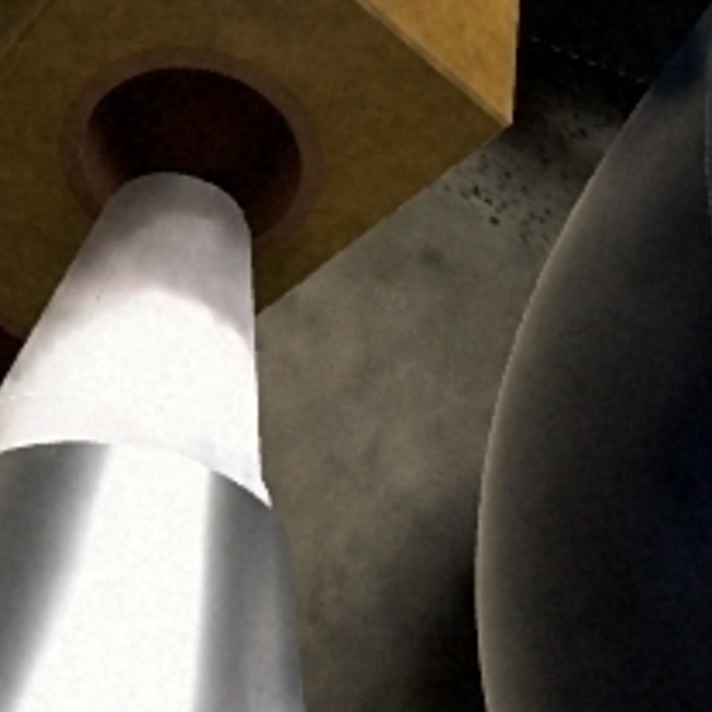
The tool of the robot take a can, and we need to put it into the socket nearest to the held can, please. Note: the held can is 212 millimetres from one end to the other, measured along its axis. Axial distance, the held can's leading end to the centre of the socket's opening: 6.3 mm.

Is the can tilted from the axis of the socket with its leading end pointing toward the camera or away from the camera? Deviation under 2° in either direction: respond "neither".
toward
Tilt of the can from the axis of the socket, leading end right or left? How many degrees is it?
right, 0.6°
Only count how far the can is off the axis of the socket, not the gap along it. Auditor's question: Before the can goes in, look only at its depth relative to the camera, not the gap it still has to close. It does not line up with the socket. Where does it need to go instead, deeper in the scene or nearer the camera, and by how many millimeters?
Nearer the camera, 1.9 mm
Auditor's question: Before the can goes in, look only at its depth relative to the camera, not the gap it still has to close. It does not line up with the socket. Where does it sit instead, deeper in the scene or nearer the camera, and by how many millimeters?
Deeper in the scene, 1.9 mm
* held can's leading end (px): (179, 212)
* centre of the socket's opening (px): (189, 165)
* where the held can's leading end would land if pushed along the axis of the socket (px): (186, 177)
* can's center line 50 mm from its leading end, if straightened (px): (109, 547)
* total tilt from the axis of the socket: 6.7°
